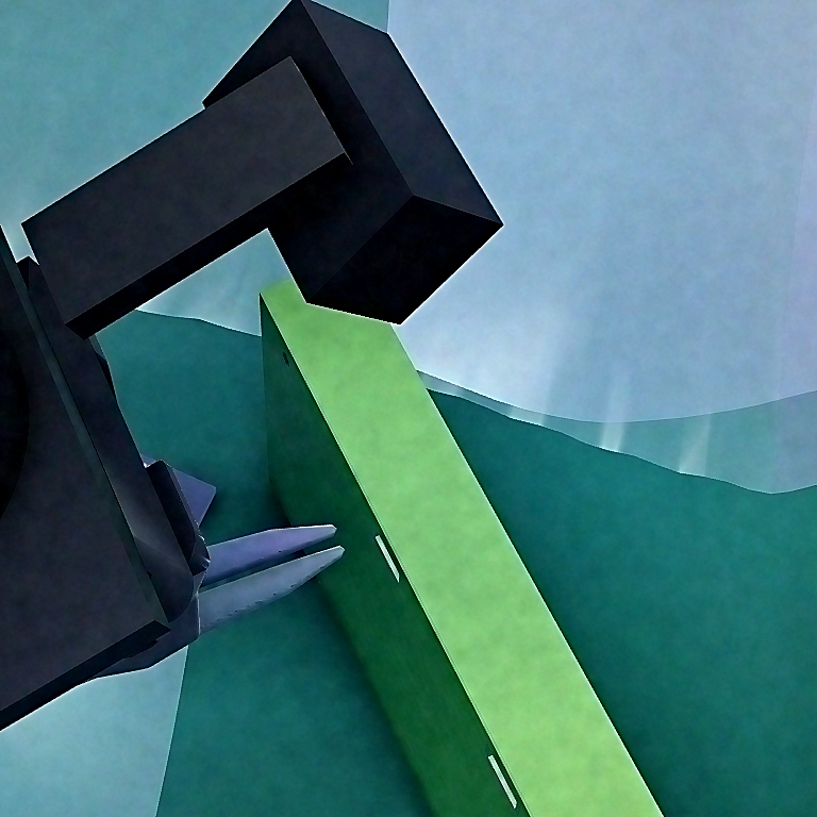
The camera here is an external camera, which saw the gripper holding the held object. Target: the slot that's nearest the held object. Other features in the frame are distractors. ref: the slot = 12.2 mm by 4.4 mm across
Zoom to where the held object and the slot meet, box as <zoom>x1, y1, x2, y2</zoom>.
<zoom>190, 350, 510, 670</zoom>
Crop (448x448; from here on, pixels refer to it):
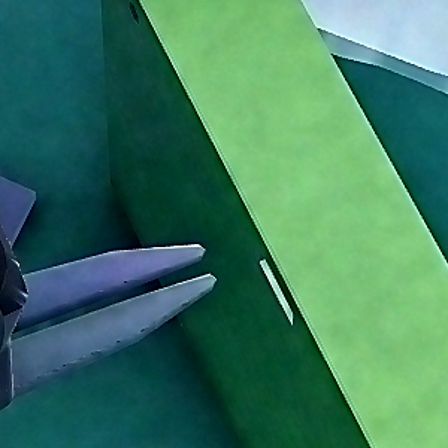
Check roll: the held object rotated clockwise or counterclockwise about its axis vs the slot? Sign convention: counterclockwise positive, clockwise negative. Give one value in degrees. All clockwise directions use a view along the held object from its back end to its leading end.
-1
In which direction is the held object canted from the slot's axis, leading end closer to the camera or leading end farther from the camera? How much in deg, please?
4° farther
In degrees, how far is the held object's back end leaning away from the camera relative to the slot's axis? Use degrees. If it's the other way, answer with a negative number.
-4
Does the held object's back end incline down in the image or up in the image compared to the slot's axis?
Up
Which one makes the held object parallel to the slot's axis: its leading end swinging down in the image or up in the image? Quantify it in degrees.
2° up
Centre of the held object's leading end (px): (211, 263)
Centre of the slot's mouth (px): (276, 287)
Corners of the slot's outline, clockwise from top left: (259, 249), (293, 313), (292, 325), (259, 261)
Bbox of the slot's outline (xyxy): [259, 249, 293, 325]
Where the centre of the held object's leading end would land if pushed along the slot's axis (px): (258, 245)
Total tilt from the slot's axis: 5°
